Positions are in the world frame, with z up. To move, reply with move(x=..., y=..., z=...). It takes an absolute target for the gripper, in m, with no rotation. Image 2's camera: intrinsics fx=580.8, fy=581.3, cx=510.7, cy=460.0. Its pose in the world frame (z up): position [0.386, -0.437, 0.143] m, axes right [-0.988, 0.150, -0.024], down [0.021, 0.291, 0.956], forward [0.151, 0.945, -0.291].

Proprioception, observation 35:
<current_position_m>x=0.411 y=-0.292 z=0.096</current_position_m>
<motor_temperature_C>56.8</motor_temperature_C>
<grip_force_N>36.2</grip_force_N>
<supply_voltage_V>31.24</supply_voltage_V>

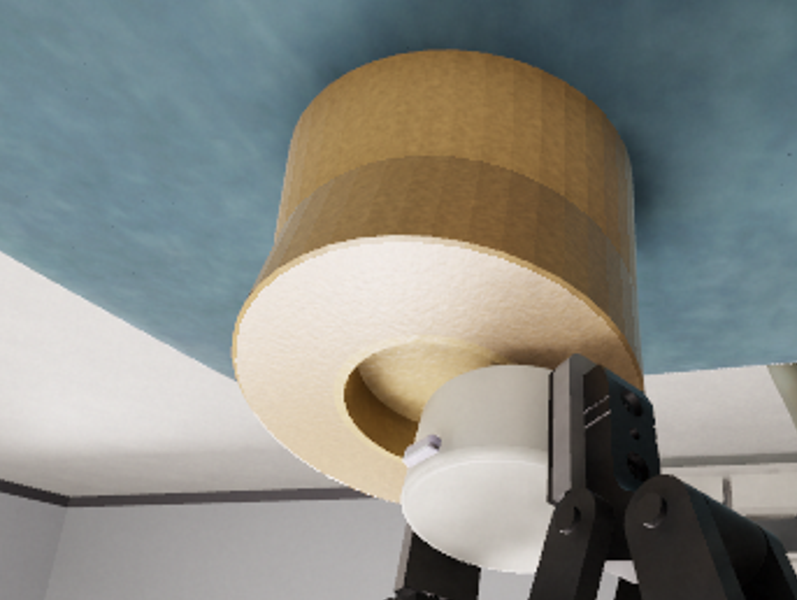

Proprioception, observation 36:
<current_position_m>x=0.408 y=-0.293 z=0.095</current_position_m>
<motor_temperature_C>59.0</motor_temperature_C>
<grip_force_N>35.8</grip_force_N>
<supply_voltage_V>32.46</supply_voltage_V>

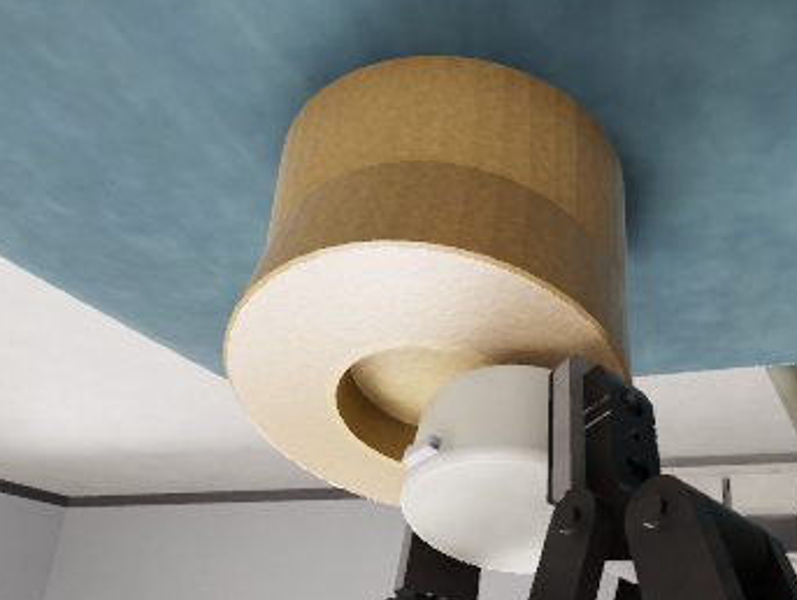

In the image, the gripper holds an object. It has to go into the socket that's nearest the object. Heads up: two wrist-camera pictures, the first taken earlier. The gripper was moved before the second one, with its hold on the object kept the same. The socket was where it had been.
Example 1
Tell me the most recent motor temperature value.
59.0 C
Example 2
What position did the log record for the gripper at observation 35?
x=0.411 y=-0.292 z=0.096
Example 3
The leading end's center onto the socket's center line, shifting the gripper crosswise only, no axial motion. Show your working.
Now at x=0.408 y=-0.293 z=0.095
Move by x=0.027 y=0.002 z=0.001
x: 0.408 + 0.027 = 0.435
y: -0.293 + 0.002 = -0.291
z: 0.095 + 0.001 = 0.096
Answer: move(x=0.435, y=-0.291, z=0.096)
